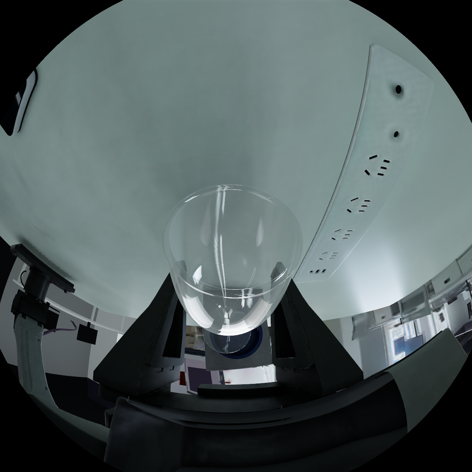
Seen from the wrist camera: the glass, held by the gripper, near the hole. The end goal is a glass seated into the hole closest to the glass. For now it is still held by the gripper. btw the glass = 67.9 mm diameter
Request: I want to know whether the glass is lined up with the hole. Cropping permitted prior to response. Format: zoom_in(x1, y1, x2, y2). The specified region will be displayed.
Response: zoom_in(160, 220, 350, 410)
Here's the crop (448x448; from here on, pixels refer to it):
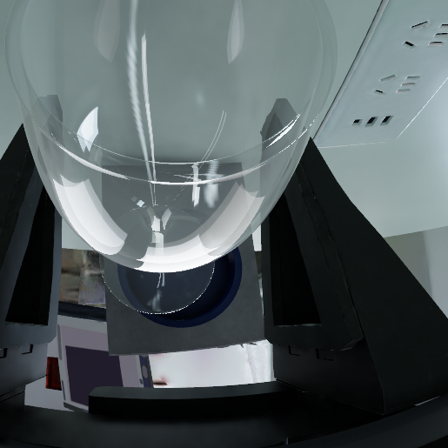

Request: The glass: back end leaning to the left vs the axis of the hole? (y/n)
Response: yes

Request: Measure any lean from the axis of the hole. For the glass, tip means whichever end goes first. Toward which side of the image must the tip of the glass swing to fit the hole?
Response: Left

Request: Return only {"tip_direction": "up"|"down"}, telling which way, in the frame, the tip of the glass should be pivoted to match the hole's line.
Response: {"tip_direction": "up"}

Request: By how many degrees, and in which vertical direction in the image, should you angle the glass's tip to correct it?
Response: 2° up

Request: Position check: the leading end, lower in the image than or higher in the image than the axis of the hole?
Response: higher

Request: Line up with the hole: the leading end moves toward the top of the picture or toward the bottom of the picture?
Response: down
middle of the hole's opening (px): [181, 267]
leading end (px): [157, 258]
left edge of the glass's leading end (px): [99, 256]
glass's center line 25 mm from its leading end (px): [157, 251]
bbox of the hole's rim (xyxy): [125, 215, 234, 319]
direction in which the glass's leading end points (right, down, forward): [-0.06, 0.63, 0.78]
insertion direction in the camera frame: [-0.16, 0.60, 0.79]
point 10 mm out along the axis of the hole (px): [184, 265]
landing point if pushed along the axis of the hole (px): [155, 261]
